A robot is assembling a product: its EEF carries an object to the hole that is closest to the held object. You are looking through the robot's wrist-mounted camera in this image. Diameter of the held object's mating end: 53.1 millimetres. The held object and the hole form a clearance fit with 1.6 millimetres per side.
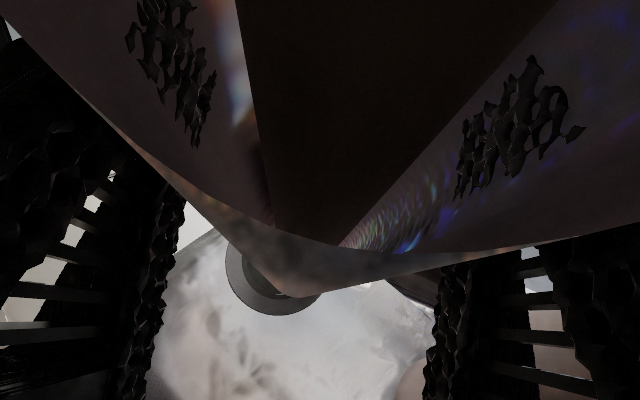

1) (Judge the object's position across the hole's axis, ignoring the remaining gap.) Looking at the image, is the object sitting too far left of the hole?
No

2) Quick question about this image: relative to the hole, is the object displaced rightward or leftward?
It's displaced rightward.

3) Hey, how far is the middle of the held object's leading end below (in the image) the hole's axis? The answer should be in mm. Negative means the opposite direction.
3.9

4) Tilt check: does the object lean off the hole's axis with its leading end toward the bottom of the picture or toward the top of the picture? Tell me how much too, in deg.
2° down

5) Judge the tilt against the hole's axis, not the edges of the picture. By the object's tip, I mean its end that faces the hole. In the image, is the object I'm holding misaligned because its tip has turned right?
Yes

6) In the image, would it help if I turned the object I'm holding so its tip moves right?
No

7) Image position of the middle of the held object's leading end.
[299, 263]

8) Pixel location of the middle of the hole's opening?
[280, 259]

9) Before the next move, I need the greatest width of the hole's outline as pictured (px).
69

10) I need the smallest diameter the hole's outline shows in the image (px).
67

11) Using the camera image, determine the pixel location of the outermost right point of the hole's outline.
[314, 259]

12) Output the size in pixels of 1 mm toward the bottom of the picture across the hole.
1.2

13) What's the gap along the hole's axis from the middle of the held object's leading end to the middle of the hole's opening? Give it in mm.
Can't tell exactly from nearly end-on: roughly 0 to 10 mm. A look from the side would settle it.

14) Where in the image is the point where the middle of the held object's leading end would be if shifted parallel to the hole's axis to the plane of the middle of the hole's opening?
[298, 264]

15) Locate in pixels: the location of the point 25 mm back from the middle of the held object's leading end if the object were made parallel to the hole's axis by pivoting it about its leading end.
[303, 261]

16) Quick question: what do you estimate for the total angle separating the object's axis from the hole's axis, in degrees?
6
